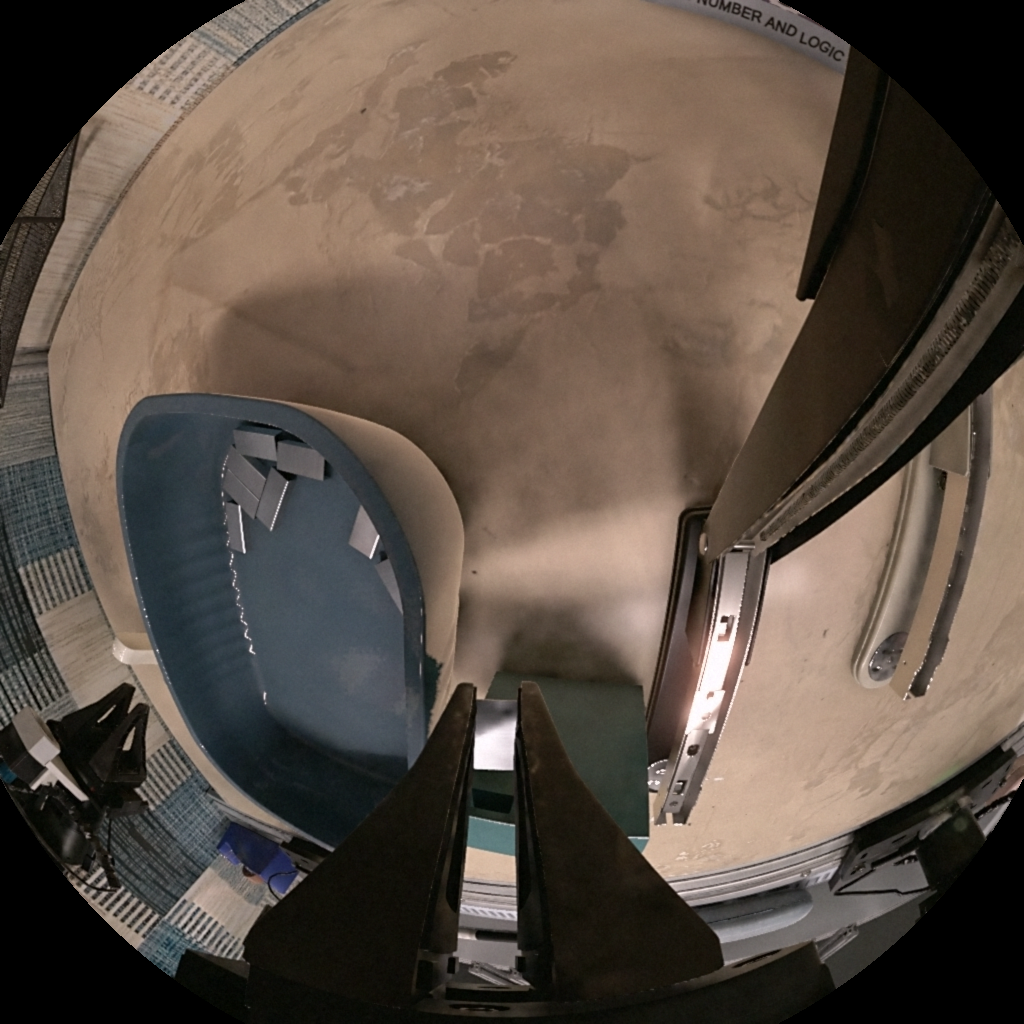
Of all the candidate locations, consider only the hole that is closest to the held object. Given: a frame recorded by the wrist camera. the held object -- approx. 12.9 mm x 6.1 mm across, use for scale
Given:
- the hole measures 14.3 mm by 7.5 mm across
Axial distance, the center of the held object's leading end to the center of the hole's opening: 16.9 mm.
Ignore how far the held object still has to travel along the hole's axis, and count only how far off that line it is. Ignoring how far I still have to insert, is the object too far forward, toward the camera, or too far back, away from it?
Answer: It's too far back.
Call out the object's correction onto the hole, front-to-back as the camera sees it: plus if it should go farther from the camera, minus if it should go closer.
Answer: -3.3 mm
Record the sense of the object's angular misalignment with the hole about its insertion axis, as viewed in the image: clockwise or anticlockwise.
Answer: anticlockwise
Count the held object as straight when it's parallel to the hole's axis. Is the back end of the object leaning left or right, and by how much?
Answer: Right, 4°
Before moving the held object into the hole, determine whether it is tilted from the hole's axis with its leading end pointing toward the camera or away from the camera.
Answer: toward
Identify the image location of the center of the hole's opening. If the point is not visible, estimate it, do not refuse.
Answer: (489, 800)
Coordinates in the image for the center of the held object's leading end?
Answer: (495, 762)
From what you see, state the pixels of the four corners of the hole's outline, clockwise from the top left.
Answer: (471, 787), (514, 796), (509, 814), (464, 805)
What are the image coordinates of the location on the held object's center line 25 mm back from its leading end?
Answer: (498, 698)
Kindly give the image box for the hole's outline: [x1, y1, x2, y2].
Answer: [464, 787, 514, 814]
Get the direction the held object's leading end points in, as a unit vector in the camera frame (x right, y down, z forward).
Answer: [-0.05, 0.98, 0.18]
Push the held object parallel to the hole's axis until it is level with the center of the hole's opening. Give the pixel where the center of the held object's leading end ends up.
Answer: (496, 792)
